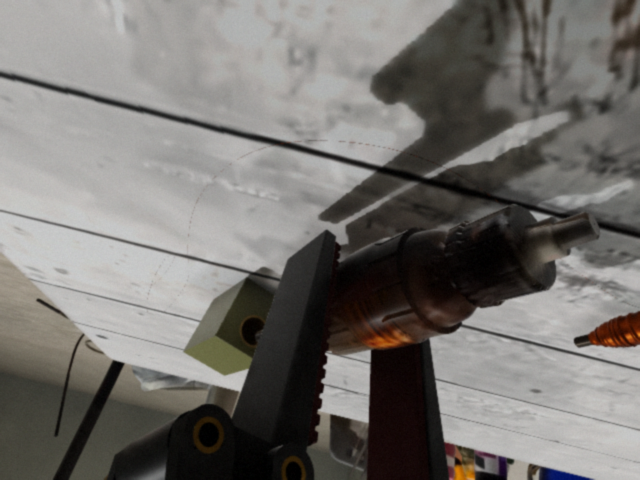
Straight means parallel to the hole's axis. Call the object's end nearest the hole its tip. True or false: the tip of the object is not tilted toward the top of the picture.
False
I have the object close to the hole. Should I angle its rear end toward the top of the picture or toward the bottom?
Top
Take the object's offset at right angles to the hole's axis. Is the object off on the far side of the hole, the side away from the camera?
No
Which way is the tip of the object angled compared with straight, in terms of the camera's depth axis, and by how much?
Toward the camera, 3.1°
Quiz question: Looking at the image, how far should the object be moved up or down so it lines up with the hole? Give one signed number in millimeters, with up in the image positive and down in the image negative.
+3.6 mm
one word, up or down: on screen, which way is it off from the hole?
down
